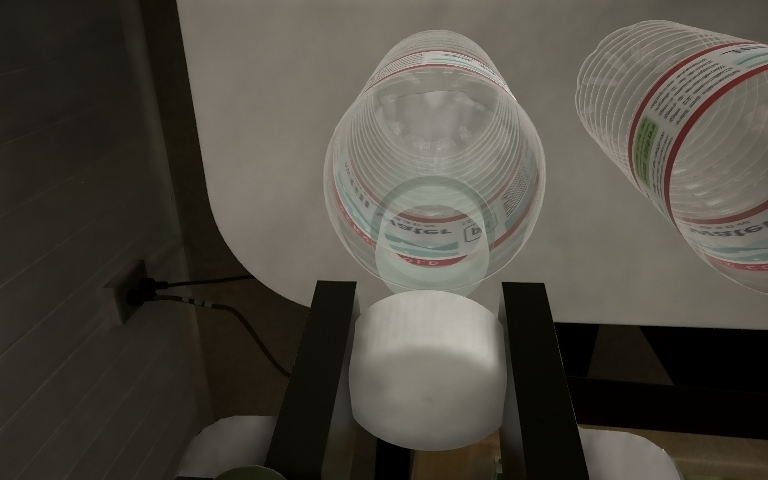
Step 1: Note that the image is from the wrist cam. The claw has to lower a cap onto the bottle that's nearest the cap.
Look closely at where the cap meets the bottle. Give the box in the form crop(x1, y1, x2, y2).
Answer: crop(240, 100, 610, 470)
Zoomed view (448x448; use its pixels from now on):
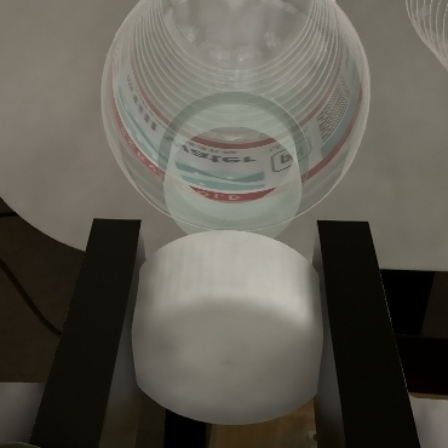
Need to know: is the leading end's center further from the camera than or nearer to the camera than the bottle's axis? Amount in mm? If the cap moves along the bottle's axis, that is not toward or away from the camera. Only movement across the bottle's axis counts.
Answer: further, 5.2 mm
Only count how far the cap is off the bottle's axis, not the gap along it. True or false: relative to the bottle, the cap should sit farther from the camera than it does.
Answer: False
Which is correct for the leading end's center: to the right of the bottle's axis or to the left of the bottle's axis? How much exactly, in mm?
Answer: left, 0.1 mm
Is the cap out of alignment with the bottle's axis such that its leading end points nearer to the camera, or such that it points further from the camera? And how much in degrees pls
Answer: nearer, 11°
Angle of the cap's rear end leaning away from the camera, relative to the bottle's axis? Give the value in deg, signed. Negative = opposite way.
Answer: 11
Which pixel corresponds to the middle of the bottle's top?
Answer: (232, 164)
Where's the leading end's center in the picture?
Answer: (227, 303)
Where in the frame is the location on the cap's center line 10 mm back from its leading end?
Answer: (226, 359)
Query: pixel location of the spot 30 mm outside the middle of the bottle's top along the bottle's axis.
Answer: (230, 248)
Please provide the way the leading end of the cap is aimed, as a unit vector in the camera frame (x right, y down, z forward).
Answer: [0.08, -0.58, 0.81]
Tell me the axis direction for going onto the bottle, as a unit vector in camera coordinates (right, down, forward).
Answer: [0.09, -0.42, 0.90]
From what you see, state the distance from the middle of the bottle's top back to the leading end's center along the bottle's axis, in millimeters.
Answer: 36.5 mm
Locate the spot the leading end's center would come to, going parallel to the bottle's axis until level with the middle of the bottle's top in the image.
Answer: (231, 188)
